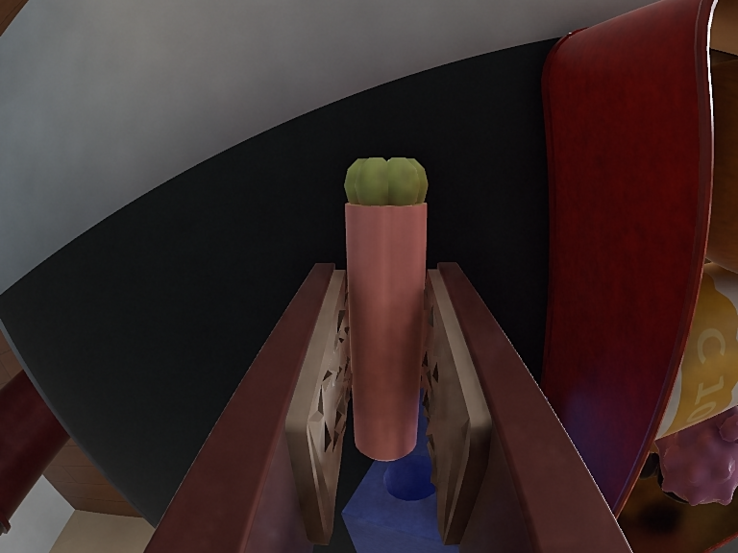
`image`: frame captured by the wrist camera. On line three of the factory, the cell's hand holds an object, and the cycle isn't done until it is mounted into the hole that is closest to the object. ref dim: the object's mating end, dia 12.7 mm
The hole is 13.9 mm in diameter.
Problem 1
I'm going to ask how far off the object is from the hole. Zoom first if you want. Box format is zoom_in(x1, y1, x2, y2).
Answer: zoom_in(230, 183, 600, 553)
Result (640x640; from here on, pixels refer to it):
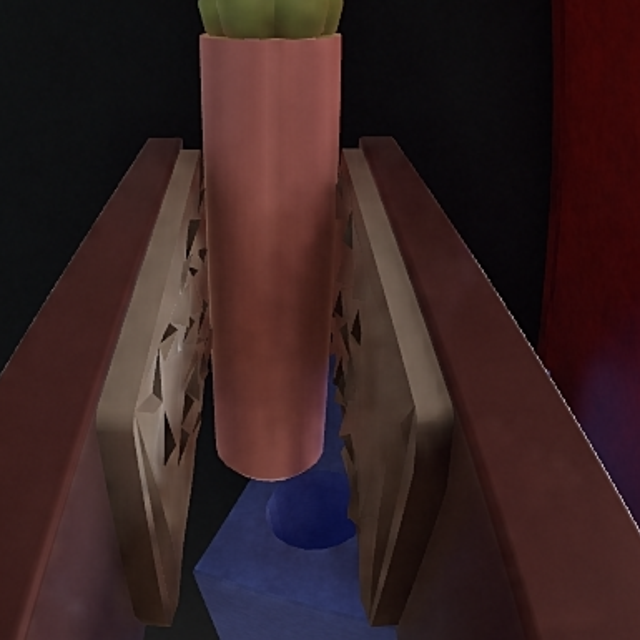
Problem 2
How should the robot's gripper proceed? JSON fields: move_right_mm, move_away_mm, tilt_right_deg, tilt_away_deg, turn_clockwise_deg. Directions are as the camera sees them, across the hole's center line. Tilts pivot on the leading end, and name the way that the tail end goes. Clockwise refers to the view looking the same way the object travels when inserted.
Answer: {"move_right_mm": 4.8, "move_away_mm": 2.0, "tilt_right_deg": -8, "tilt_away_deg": -6, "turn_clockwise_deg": 0}
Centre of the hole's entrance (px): (317, 508)
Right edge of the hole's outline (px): (368, 498)
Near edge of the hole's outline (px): (325, 549)
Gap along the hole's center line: 15 mm
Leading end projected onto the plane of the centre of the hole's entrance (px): (283, 525)
